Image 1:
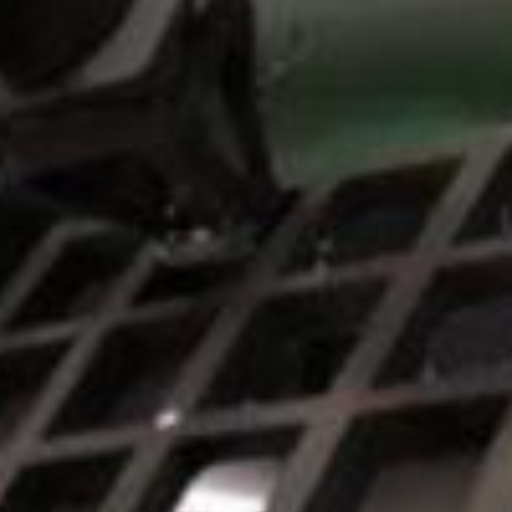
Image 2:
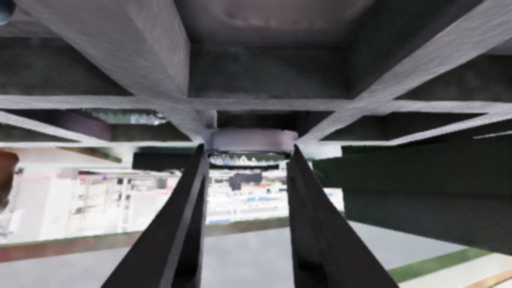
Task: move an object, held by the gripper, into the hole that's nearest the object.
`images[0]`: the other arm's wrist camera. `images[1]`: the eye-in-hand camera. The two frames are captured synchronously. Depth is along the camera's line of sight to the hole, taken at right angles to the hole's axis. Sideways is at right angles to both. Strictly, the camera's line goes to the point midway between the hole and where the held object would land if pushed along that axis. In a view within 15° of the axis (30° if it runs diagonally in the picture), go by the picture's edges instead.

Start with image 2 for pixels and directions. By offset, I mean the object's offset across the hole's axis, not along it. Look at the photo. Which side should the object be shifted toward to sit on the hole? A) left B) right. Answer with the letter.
B

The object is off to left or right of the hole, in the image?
Left

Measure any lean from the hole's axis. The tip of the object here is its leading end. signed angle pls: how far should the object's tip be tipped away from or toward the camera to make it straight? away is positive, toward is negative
-4.4°

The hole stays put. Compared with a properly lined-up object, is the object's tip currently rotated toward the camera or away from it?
The tip is rotated 4.4° away from the camera.

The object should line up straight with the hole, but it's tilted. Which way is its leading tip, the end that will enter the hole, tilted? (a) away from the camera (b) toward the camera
a
